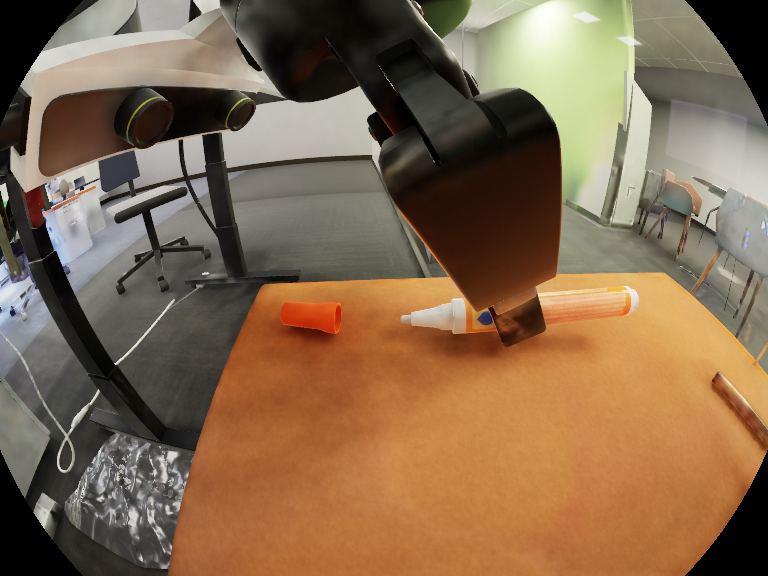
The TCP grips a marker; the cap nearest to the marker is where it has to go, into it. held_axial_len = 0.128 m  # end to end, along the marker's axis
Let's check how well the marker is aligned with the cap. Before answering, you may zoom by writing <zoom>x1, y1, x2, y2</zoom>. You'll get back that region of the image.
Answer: <zoom>280, 220, 480, 420</zoom>
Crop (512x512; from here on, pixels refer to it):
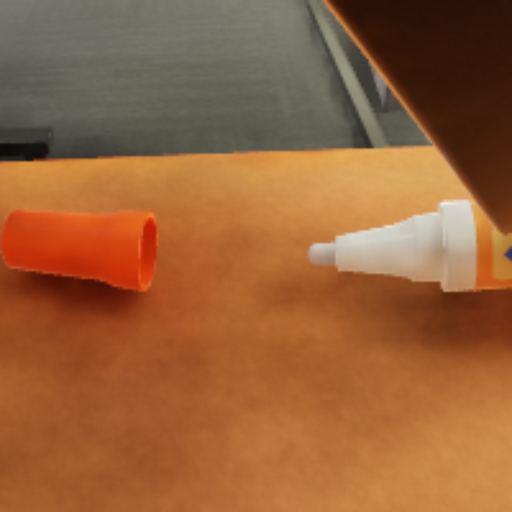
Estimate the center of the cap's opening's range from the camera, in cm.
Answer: 13.7 cm
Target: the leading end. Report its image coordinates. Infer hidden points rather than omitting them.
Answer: (308, 254)
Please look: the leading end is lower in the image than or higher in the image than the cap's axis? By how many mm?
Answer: Higher, 1.8 mm
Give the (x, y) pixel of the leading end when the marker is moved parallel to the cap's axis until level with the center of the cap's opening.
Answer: (148, 242)
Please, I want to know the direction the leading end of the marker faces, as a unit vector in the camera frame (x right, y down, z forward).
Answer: [-0.99, 0.06, 0.13]
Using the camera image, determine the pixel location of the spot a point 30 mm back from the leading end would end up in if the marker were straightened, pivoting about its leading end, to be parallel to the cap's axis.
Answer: (473, 265)
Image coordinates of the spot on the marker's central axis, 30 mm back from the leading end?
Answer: (475, 244)
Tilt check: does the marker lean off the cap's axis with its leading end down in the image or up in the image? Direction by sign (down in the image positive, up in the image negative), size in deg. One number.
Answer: 7
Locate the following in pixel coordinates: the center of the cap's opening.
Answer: (148, 251)
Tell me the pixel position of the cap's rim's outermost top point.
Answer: (151, 217)
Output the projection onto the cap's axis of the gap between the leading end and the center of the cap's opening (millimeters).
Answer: 29.5 mm
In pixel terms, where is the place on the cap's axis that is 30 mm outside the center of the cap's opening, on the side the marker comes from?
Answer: (310, 265)
